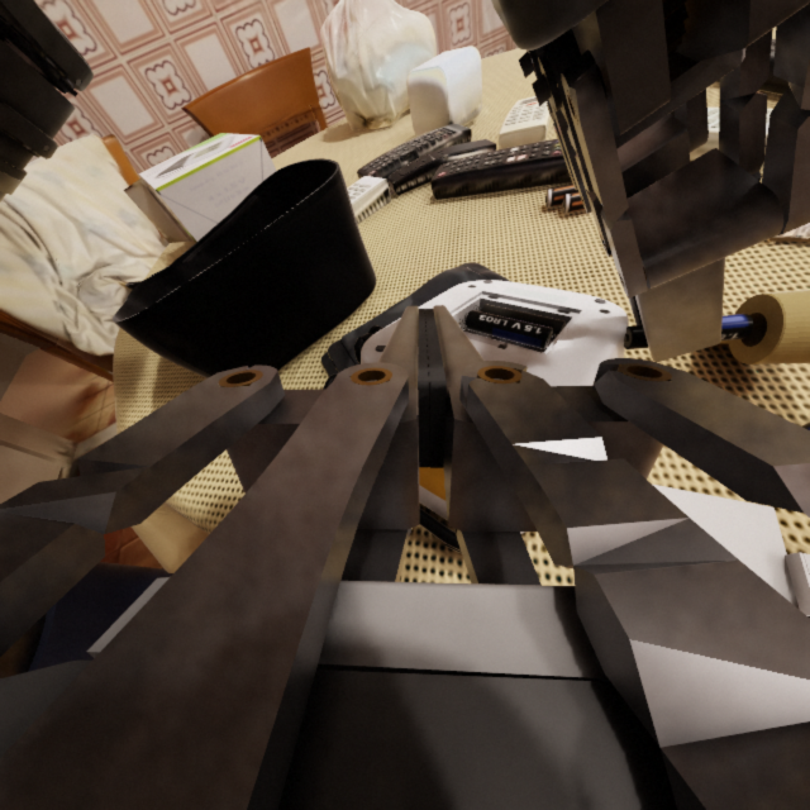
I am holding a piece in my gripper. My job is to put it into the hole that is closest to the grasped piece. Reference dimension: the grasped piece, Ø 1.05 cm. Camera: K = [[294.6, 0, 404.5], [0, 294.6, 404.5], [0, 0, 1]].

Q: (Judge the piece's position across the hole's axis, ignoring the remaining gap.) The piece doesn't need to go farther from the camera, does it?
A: Yes, it does.
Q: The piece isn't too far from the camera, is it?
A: No, it isn't.
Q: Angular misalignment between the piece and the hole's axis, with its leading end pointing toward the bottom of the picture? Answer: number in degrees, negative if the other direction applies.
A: -3.5
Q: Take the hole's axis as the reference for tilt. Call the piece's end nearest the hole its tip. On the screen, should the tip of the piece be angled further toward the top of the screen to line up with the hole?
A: No
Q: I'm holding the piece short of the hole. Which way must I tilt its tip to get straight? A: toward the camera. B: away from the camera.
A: A
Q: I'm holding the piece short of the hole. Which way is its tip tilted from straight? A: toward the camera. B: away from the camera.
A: B
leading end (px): (744, 326)
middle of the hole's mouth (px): (752, 329)
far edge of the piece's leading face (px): (733, 326)
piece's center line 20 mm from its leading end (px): (687, 332)
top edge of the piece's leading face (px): (745, 313)
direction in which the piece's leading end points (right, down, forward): [0.97, -0.06, -0.24]
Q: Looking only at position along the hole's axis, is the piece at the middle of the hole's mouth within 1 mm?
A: no
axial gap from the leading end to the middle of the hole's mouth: 4.1 mm
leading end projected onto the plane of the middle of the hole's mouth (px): (756, 325)
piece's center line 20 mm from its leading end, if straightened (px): (685, 329)
